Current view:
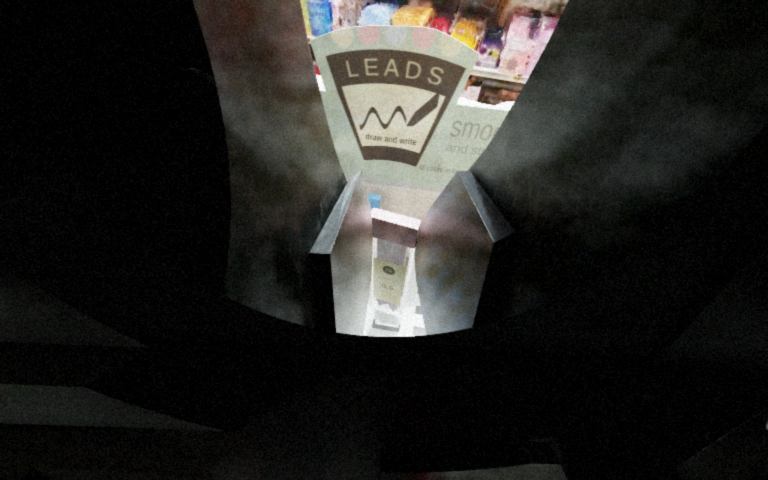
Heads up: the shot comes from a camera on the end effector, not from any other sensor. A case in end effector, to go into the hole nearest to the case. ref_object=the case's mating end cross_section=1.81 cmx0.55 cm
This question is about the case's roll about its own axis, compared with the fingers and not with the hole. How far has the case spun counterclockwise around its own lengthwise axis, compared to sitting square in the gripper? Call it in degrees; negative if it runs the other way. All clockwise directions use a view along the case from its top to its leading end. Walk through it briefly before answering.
Across its leading end, its midline runs from (371, 303) to (402, 314)
Square in the fingers, that would run from (370, 308) to (402, 309)
So it's rolled about 17° clockwise
=> -17
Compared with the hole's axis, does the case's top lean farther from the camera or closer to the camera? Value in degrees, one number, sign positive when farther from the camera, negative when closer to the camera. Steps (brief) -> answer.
Leading end at (386, 309)
50 mm back along its center line: (391, 257)
If it were straight, that would be at (389, 262)
The difference has a component of 5.9 px farther from the camera
At about 2.08 px/mm, that's 5.9 / 2.08 = 2.8 mm
Its top leans asin(2.8 / 50) = 3° that way, so its leading end points closer to the camera
=> 3
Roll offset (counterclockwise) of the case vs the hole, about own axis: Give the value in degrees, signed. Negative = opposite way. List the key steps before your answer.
Across its leading end, its midline runs from (371, 303) to (402, 314)
Matched to the hole, that would run from (370, 306) to (402, 311)
So it's rolled about 9° clockwise
=> -9
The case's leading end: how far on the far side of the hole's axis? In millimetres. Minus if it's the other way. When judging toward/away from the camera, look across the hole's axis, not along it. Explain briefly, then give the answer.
Leading end at (386, 309), hole at (386, 325)
Gap along the axis ≈ 27.6 mm
Pushed straight in, it lands at (385, 325)
Its miss has a component of 0.3 px farther from the camera
Scale that way ≈ 1.56 px/mm
Offset = 0.3 / 1.56 = 0.2 mm
=> 0.2
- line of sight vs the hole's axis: 18°
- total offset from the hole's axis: 0.4 mm
